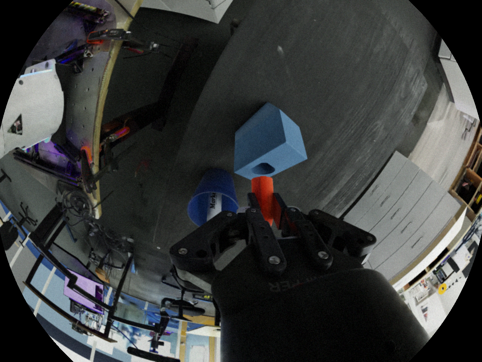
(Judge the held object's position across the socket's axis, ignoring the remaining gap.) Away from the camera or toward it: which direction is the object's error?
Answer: Toward the camera.

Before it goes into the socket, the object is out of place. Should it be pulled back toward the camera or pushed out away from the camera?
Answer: Pushed out

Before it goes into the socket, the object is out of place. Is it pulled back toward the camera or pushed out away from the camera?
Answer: Pulled back

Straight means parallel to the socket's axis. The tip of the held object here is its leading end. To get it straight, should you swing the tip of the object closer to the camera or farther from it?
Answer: farther

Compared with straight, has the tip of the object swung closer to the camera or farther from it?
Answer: closer

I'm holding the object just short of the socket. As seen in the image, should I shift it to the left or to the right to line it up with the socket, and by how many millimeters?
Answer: To the right, 2 mm
